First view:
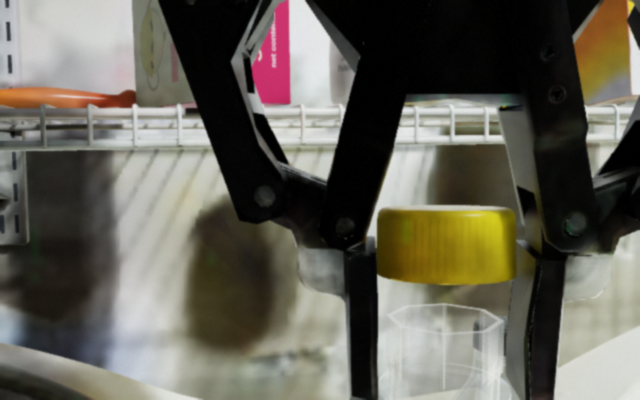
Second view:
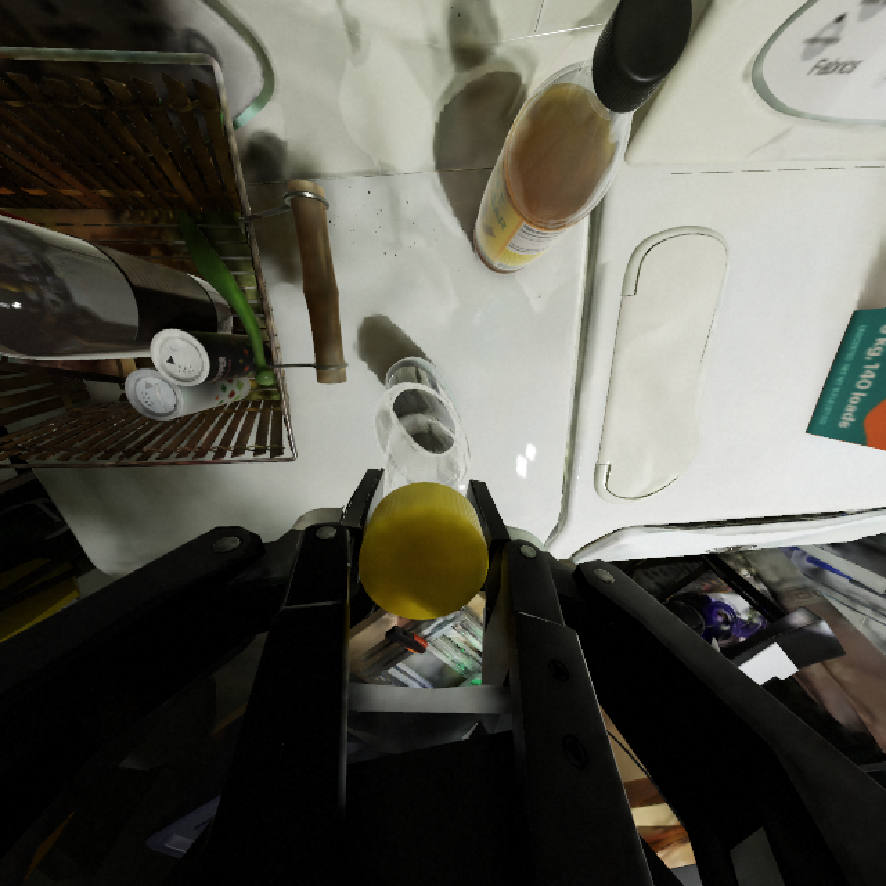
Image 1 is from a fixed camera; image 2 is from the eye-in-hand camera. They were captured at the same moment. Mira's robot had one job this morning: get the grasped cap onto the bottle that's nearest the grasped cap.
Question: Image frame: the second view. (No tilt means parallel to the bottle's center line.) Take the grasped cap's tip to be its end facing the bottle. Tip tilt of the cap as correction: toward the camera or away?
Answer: As correction, the tip should be tilted 3° toward the camera.
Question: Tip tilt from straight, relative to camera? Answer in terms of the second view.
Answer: 3° away from the camera.
